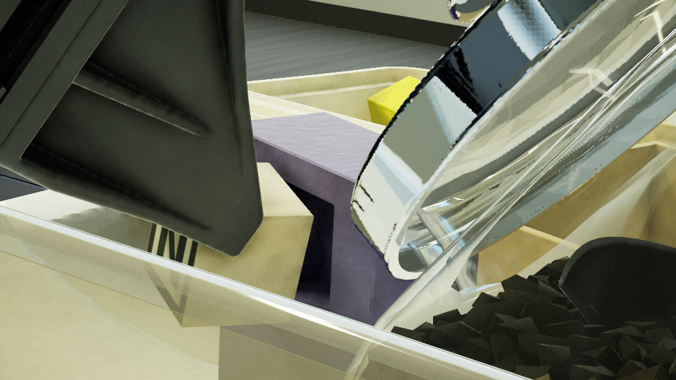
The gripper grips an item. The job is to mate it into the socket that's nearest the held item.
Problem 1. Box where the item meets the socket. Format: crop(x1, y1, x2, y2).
crop(130, 80, 430, 380)
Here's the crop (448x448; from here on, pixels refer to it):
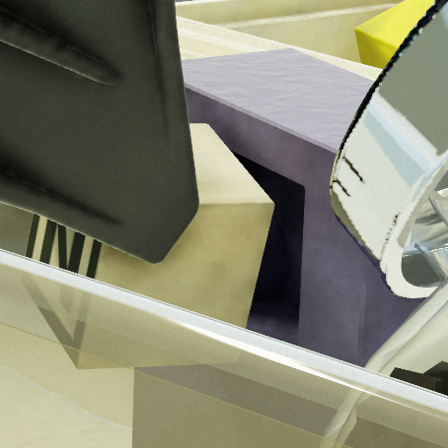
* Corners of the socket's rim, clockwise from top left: (209,140), (305,185), (296,365), (202,311)
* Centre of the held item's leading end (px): (223,241)
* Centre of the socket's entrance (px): (252,250)
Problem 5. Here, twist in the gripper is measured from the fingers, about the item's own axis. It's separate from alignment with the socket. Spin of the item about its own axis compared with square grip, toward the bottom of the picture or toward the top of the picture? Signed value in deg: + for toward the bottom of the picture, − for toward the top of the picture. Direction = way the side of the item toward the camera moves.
+1
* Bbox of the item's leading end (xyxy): [174, 123, 277, 363]
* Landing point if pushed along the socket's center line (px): (248,237)
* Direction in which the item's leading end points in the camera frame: [0.88, 0.00, 0.47]
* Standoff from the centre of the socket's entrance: 5 mm
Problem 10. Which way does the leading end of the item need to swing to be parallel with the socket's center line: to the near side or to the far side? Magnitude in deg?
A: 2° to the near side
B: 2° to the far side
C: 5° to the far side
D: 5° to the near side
C
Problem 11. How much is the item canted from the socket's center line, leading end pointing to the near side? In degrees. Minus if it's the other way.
+5
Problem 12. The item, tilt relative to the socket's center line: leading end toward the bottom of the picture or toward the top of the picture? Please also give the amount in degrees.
Down, 7°
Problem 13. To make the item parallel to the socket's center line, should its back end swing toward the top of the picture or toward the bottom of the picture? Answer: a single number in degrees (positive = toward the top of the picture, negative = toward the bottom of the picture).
-7
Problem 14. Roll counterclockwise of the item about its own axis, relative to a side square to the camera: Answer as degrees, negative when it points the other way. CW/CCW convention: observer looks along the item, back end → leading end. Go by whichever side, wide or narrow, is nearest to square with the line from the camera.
-29
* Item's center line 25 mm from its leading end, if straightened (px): (95,262)
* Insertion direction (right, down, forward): [0.83, -0.12, 0.55]
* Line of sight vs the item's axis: 64°
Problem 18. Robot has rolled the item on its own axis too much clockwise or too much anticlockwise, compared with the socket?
clockwise
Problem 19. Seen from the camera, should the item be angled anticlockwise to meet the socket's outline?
Yes
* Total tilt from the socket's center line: 9°
